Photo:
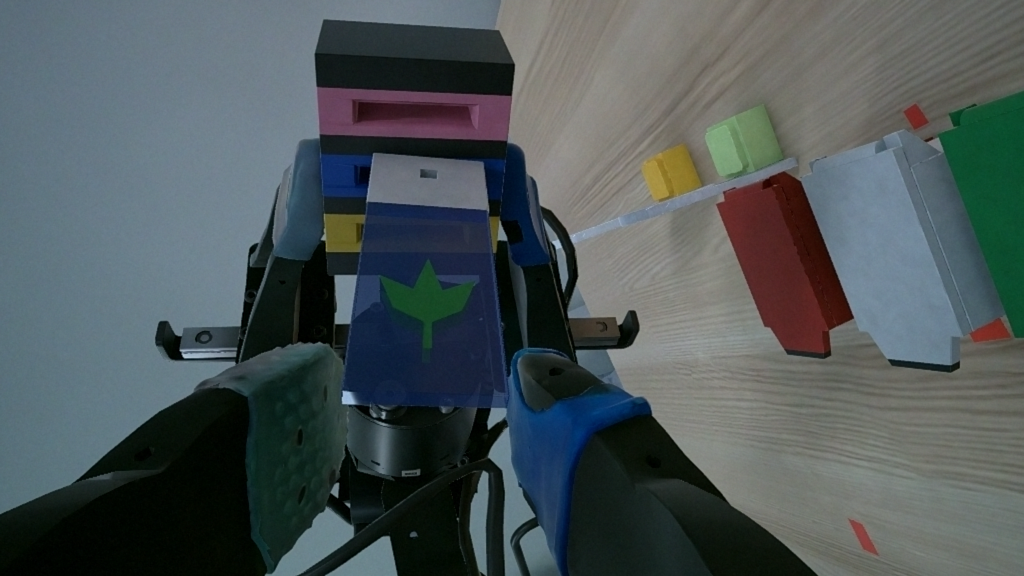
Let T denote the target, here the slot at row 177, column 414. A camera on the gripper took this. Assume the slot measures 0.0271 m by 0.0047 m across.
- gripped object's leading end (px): [428, 162]
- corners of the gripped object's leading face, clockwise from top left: [373, 152], [483, 161], [481, 173], [373, 164]
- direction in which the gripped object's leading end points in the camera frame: [-0.09, -0.62, 0.78]
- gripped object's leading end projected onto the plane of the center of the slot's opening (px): [428, 160]
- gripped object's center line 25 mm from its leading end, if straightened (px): [434, 214]
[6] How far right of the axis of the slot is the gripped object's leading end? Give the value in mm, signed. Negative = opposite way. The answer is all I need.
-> +4
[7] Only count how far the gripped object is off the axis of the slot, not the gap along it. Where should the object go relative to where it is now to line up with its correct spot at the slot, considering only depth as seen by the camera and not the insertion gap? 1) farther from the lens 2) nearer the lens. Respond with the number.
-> 1
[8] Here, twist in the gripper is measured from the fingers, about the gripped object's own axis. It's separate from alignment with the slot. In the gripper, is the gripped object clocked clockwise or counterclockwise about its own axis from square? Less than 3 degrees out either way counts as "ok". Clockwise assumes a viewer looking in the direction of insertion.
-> clockwise
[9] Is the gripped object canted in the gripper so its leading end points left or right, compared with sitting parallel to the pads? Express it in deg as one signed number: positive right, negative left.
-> -3
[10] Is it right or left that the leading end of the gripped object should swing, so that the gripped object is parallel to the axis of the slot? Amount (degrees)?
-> 3 degrees left
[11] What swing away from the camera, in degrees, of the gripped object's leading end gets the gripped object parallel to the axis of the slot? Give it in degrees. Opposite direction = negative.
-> +3
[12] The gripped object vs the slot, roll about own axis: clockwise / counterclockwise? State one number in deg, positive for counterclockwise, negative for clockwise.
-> -2
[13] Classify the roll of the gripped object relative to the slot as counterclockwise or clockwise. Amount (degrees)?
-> 2 degrees clockwise
